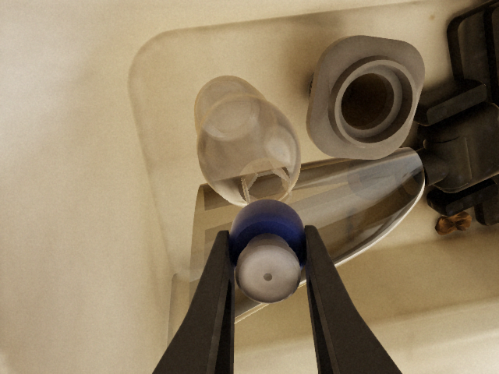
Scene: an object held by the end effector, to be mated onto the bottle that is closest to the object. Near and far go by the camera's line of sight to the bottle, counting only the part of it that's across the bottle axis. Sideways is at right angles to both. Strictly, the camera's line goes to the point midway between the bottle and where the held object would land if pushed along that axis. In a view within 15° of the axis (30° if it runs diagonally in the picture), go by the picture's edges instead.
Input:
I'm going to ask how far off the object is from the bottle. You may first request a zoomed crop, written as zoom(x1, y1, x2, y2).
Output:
zoom(150, 140, 370, 360)
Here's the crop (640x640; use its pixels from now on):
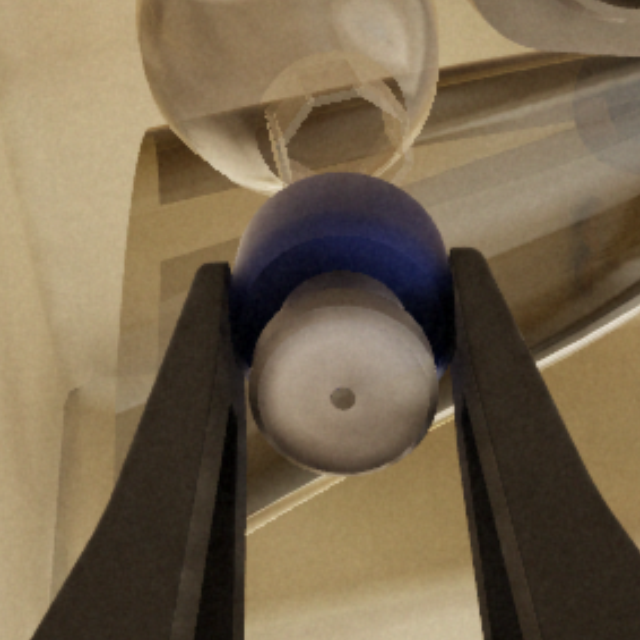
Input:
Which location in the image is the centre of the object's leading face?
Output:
(341, 273)
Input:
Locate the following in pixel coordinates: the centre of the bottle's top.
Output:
(346, 154)
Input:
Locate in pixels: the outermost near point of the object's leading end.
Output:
(302, 178)
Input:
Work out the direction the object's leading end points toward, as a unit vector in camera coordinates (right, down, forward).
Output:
[0.04, -0.27, 0.96]
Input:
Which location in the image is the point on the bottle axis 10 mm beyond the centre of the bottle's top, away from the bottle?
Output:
(361, 183)
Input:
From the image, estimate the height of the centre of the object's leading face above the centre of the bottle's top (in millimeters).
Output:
26.1 mm
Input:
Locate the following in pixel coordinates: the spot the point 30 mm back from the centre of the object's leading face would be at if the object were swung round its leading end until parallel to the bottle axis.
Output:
(402, 433)
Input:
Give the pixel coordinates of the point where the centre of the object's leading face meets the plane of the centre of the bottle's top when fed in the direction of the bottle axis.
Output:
(306, 182)
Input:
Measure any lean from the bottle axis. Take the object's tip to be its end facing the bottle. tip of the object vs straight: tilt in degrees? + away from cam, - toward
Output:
+12°
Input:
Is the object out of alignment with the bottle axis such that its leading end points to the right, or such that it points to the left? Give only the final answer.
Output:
right
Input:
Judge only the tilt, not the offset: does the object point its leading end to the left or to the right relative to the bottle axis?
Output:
right
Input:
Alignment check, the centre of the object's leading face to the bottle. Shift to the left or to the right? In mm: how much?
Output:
right, 7.0 mm
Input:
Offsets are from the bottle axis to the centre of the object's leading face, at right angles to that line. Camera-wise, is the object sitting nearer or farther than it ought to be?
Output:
farther
